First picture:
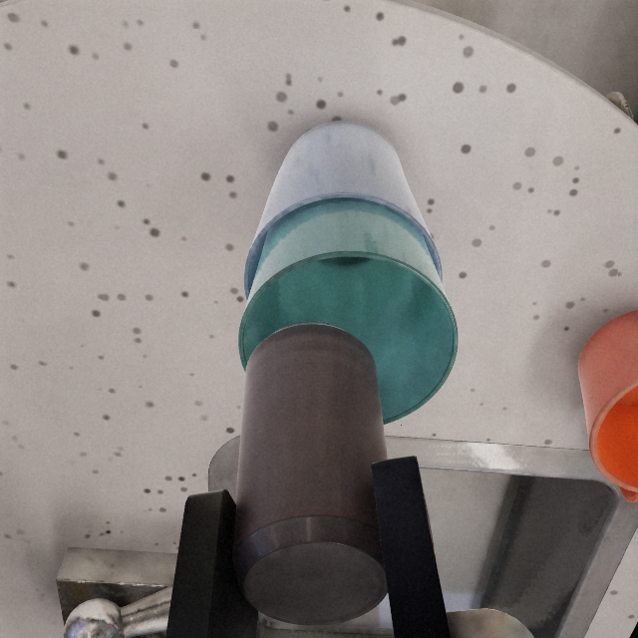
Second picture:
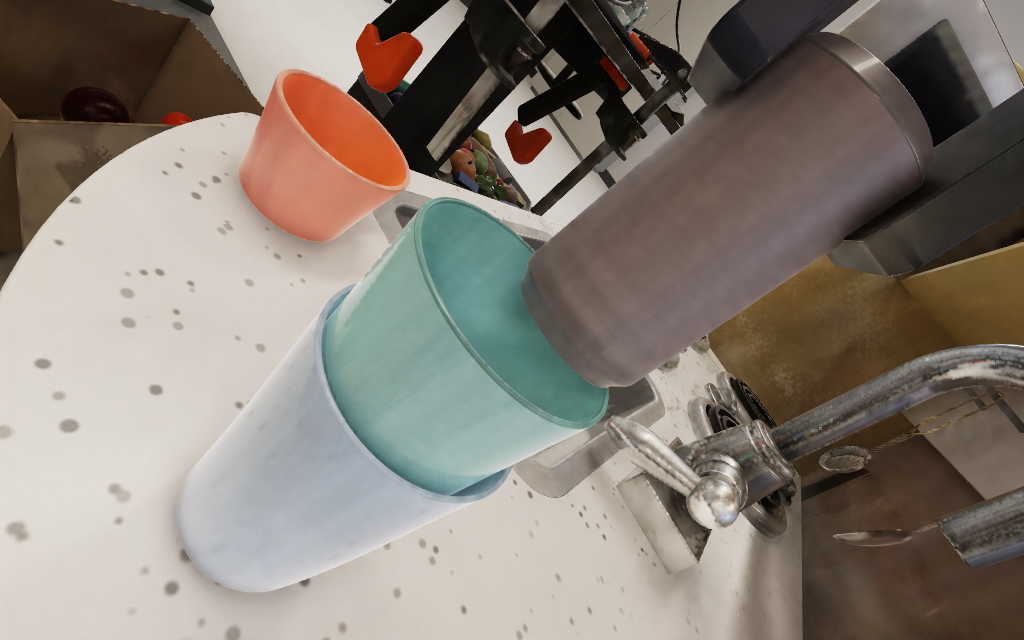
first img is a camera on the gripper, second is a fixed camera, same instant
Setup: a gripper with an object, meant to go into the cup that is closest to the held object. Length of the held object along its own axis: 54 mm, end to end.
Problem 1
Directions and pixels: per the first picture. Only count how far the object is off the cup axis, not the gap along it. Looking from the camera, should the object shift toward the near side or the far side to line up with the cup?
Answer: Near side
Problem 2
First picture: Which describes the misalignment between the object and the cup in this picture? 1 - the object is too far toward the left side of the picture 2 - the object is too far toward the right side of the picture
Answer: 1
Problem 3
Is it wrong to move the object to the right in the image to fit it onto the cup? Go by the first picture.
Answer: No
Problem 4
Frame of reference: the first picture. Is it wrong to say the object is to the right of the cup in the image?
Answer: Yes
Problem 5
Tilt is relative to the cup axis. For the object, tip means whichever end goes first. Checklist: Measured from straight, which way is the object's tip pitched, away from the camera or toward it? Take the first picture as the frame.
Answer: The tip is pitched 4° toward the camera.
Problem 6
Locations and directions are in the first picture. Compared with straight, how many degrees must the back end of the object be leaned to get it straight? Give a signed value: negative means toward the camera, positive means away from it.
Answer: -4°
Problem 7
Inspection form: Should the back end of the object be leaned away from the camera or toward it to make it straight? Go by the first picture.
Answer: The back end should be leaned 4° toward the camera.
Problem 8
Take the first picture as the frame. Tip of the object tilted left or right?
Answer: Left
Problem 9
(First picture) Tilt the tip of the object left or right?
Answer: Right
